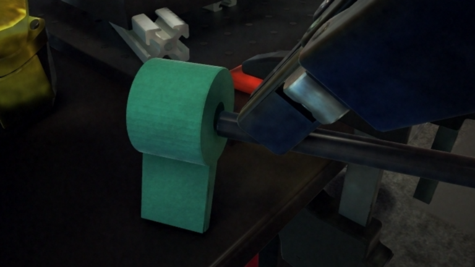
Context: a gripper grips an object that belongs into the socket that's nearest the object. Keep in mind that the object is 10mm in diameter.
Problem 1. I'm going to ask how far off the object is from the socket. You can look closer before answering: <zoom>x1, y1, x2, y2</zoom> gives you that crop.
<zoom>160, 70, 260, 170</zoom>
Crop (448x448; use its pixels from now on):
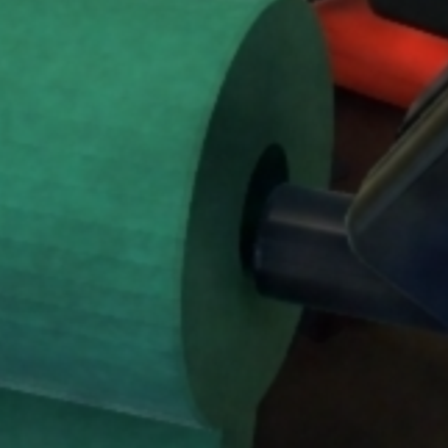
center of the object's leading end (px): (270, 239)
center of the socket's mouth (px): (265, 213)
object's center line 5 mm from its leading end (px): (327, 250)
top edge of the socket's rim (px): (277, 142)
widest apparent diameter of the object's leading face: 118 px
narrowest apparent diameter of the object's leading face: 33 px
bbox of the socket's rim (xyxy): [239, 142, 288, 283]
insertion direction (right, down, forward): [-0.95, -0.18, 0.25]
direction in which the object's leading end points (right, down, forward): [-0.95, -0.19, 0.23]
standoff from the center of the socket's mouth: 1 mm
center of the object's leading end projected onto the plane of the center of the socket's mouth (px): (255, 237)
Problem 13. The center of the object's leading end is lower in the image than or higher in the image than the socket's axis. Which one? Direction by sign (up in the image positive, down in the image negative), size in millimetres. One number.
-2
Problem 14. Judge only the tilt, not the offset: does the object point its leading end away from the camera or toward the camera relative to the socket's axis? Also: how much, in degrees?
toward, 1.0°
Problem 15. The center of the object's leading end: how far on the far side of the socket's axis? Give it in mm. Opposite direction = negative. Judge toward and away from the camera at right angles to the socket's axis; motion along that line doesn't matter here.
-1
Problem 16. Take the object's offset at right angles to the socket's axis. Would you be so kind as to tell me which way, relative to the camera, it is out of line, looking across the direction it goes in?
Toward the camera
